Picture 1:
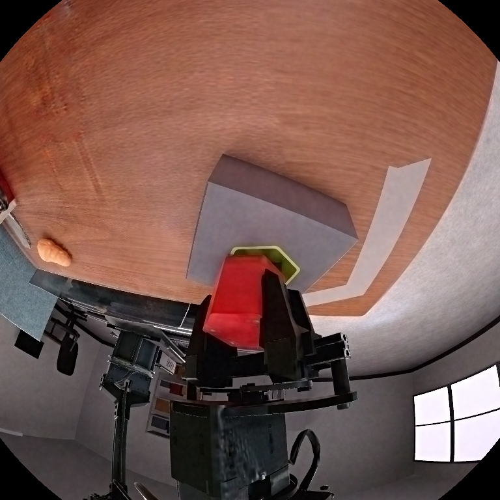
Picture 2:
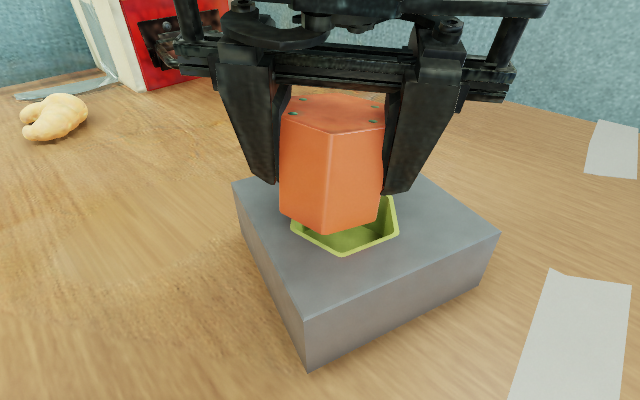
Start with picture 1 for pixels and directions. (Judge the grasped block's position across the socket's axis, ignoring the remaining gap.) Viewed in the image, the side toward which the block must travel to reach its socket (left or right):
Right
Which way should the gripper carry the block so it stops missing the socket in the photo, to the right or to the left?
It should carry it to the right.
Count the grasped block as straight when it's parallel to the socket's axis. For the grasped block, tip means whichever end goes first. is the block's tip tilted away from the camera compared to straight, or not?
yes
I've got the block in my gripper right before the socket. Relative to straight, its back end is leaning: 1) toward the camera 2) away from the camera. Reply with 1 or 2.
1
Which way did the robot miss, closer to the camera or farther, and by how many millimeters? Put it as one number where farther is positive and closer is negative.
+3.2 mm
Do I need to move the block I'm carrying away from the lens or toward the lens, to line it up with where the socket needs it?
I need to move it toward the lens.
